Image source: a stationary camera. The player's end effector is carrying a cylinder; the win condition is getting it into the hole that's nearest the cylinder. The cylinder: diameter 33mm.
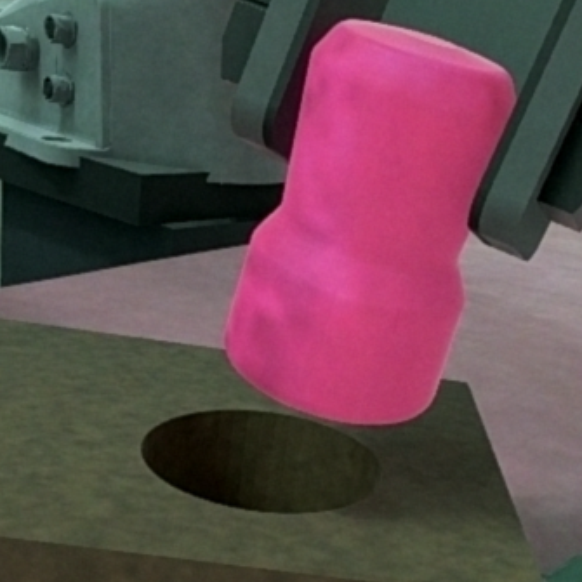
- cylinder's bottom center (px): (327, 373)
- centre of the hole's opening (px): (263, 456)
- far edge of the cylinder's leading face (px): (331, 332)
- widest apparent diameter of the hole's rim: 243 px
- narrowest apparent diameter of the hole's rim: 100 px
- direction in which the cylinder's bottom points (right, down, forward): [-0.27, 0.84, 0.47]
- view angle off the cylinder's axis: 65°
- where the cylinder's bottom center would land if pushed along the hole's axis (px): (312, 469)
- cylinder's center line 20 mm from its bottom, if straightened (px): (346, 243)
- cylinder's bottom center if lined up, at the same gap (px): (275, 360)
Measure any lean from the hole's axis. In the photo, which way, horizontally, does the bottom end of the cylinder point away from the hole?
Left
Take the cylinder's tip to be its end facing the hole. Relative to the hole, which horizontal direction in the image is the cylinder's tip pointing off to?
Left
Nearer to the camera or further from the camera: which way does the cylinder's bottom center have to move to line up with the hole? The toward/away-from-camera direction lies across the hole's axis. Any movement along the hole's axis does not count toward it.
further
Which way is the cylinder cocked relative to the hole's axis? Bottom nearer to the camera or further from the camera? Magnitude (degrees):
6° further
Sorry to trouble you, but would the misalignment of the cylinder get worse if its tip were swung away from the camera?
Yes
